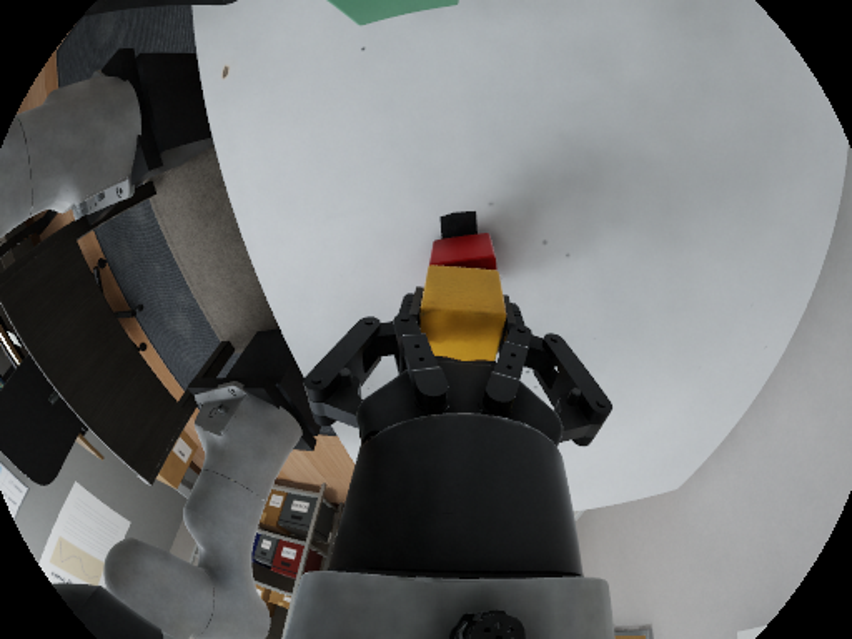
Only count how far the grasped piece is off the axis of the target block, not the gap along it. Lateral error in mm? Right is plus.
-4 mm

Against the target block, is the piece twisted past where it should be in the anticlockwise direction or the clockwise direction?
clockwise

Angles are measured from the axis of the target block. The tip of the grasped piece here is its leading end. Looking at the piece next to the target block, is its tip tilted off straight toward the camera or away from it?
Its tip is tilted off toward the camera.

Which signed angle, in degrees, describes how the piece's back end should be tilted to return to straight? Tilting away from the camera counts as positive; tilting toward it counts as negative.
-4°
